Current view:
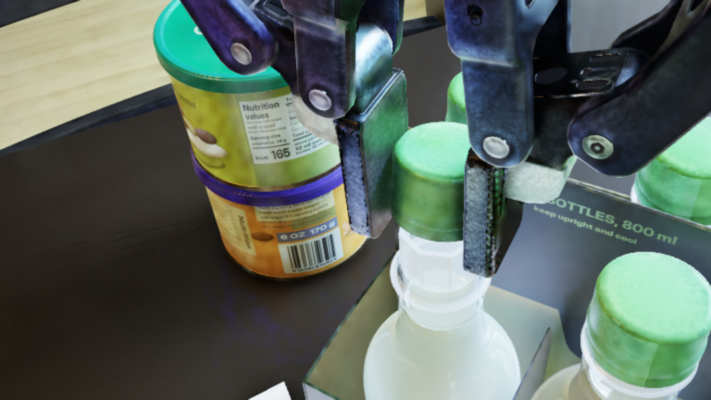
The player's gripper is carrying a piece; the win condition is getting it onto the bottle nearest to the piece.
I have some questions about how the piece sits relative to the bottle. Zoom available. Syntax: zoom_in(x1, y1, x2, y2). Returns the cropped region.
zoom_in(350, 110, 520, 280)
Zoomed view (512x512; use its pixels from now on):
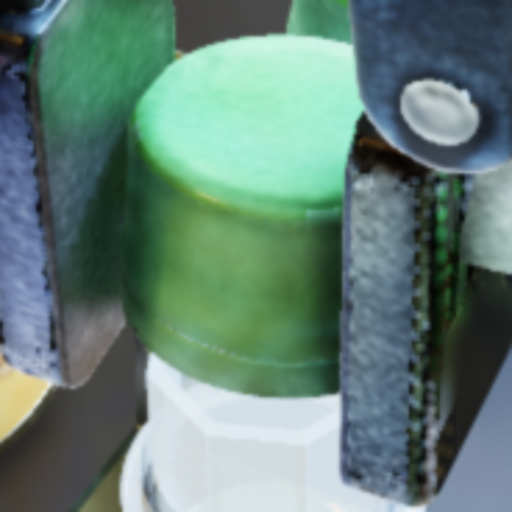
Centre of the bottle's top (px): [271, 349]
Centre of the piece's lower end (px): [277, 294]
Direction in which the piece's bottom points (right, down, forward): [0.02, 0.78, 0.62]
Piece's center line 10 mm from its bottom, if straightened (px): [277, 207]
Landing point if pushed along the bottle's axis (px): [278, 320]

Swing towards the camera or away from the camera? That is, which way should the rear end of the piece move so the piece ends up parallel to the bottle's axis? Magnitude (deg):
8° towards

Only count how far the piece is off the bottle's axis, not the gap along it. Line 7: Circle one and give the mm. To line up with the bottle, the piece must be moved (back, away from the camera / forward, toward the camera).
Forward, toward the camera, 3.1 mm
